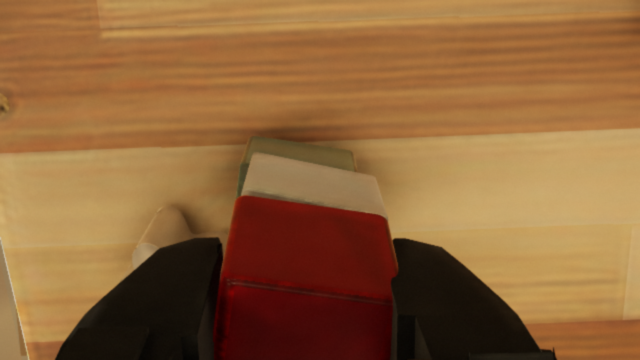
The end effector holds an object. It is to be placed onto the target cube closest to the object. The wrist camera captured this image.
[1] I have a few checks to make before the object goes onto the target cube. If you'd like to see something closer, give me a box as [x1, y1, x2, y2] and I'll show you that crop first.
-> [90, 30, 420, 360]
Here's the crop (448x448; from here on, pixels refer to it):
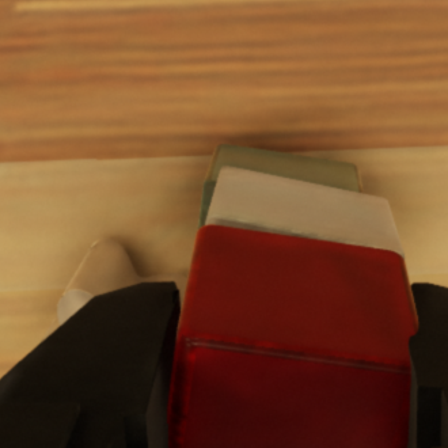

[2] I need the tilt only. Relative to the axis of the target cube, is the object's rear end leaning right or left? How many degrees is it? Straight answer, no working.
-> 0°

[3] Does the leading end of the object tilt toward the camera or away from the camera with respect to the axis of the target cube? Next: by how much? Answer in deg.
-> toward, 8°

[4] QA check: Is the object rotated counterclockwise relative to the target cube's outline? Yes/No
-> Yes

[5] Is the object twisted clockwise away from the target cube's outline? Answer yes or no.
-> No

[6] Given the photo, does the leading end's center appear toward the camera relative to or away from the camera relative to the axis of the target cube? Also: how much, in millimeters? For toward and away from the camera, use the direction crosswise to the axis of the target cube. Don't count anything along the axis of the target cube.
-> toward, 1.9 mm

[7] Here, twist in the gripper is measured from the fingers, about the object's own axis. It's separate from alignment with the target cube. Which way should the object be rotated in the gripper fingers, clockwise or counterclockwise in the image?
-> Counterclockwise

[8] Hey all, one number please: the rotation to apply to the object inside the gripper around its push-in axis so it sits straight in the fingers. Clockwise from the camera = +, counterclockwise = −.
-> -10°

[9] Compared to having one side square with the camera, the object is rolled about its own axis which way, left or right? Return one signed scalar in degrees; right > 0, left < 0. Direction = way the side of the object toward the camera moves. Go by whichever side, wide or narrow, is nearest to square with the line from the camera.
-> 8
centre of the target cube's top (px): (287, 323)
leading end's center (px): (286, 324)
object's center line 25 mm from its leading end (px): (284, 434)
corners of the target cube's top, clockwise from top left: (205, 212), (408, 253), (363, 425), (170, 390)
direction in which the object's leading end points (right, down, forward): [-0.01, -0.43, 0.90]
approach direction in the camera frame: [-0.01, -0.31, 0.95]
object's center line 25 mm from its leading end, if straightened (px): (283, 411)
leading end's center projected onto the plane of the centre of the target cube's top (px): (286, 312)
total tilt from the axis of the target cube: 8°
